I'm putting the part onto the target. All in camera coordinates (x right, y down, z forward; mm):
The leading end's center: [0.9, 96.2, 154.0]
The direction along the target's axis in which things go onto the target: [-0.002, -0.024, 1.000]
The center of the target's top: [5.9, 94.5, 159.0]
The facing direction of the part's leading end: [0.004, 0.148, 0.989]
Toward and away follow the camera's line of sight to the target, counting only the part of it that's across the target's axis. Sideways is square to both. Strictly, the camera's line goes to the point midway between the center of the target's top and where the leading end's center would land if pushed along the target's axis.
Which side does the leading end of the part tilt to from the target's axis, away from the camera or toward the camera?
away

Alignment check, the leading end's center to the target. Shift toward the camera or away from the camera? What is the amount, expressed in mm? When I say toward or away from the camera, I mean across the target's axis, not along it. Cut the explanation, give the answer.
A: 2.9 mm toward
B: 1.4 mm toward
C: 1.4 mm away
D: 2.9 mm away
B

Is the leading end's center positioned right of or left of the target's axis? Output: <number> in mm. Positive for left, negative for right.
5.1

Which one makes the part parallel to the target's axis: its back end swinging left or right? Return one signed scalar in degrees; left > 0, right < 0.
0
